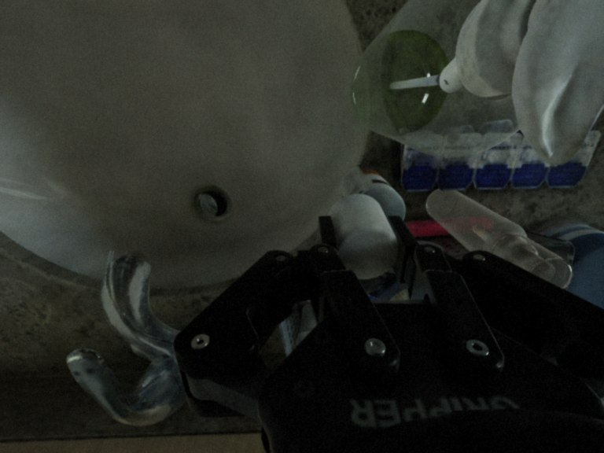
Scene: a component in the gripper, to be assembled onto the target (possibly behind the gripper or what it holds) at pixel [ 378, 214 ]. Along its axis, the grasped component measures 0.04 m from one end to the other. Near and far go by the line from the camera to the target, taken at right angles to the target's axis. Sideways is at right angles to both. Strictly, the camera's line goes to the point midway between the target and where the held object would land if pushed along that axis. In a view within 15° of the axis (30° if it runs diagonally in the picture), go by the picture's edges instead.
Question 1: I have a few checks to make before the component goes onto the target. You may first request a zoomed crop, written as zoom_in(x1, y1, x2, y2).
zoom_in(270, 150, 430, 310)
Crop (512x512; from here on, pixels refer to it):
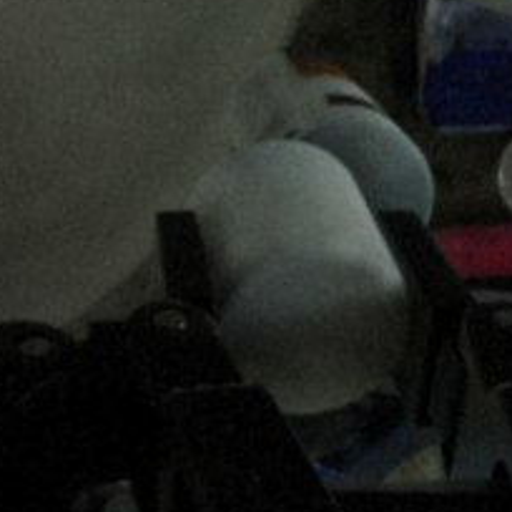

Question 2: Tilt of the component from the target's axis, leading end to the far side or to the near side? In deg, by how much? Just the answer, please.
Near side, 6 deg

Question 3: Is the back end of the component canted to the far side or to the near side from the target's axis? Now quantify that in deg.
Far side, 6 deg
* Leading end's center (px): (271, 220)
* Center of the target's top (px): (345, 205)
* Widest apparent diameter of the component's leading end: 180 px
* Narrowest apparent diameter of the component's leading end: 153 px
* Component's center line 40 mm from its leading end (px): (307, 336)
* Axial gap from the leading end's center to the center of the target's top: 4 mm
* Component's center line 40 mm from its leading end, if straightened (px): (303, 312)
